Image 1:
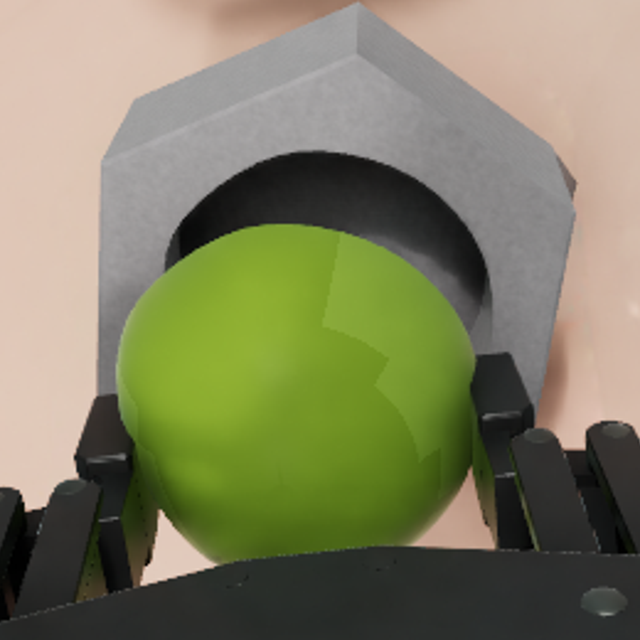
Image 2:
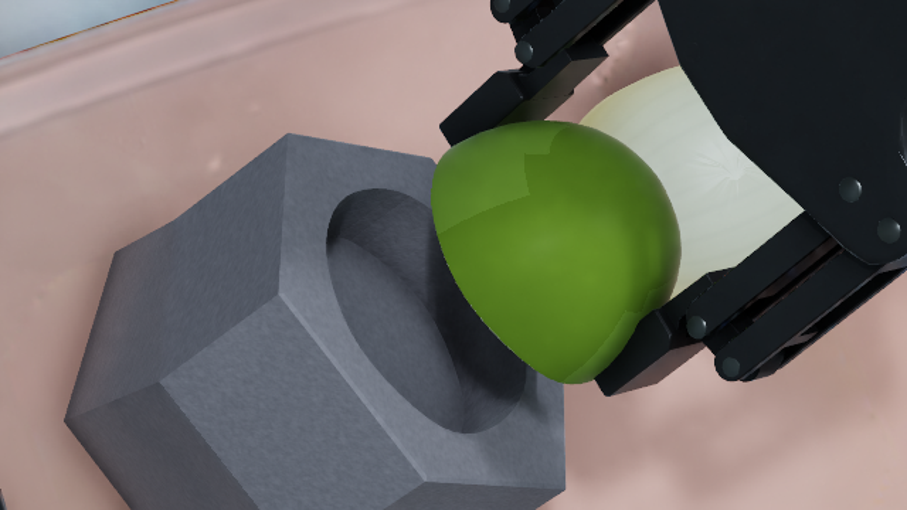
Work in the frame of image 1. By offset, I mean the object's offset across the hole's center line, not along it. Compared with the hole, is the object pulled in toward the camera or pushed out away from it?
Pushed out
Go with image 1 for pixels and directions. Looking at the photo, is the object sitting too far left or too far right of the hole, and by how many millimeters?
Too far left, 3.3 mm
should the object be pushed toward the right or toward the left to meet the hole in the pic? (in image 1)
toward the right
